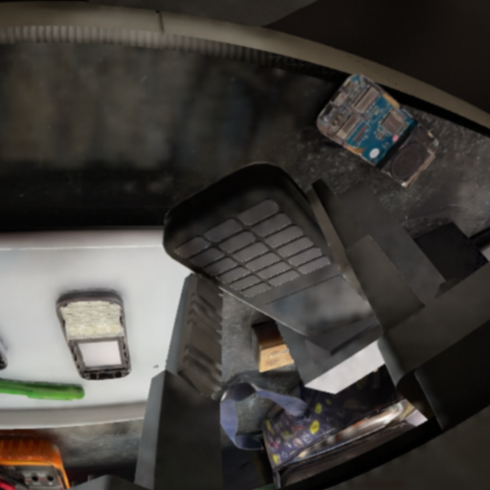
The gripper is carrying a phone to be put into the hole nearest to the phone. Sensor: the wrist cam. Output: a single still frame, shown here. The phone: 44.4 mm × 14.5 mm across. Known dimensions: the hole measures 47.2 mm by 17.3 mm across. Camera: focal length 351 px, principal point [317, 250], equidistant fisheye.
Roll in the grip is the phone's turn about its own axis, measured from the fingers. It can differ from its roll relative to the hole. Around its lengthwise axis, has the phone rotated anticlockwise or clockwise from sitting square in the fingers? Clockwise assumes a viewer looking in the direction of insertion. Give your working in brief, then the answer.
Across its leading end, its midline runs from [315, 324] to [378, 302]
Square in the fingers, that would run from [318, 331] to [375, 295]
So it's rolled about 14° clockwise
So: Clockwise
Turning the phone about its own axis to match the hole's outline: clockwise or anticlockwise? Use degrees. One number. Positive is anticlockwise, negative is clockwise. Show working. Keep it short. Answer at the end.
Across its leading end, its midline runs from [315, 324] to [378, 302]
Matched to the hole, that would run from [318, 332] to [374, 294]
So it's rolled about 16° clockwise
So: +16
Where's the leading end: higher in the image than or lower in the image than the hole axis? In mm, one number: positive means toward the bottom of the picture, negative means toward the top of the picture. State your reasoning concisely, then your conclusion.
Leading end at [346, 313], hole at [346, 328]
Gap along the axis ≈ 2.7 mm
Pushed straight in, it lands at [348, 315]
Its miss has a component of 13.1 px toward the top of the picture
Scale that way ≈ 1.87 px/mm
Offset = 13.1 / 1.87 = 7.0 mm
So: -7.0
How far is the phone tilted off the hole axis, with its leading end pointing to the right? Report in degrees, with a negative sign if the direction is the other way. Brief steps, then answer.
Leading end at [346, 313]
50 mm back along its center line: [298, 276]
If it were straight, that would be at [300, 275]
The difference has a component of 1.6 px to the left
At about 2.35 px/mm, that's 1.6 / 2.35 = 0.7 mm
Its tail end leans asin(0.7 / 50) = 1° that way, so its leading end points to the right
So: +1
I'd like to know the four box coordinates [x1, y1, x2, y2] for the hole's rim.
[302, 289, 393, 366]
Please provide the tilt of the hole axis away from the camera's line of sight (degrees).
26°
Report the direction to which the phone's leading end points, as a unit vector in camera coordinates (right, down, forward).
[0.43, 0.44, 0.79]
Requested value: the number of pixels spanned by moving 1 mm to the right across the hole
1.9
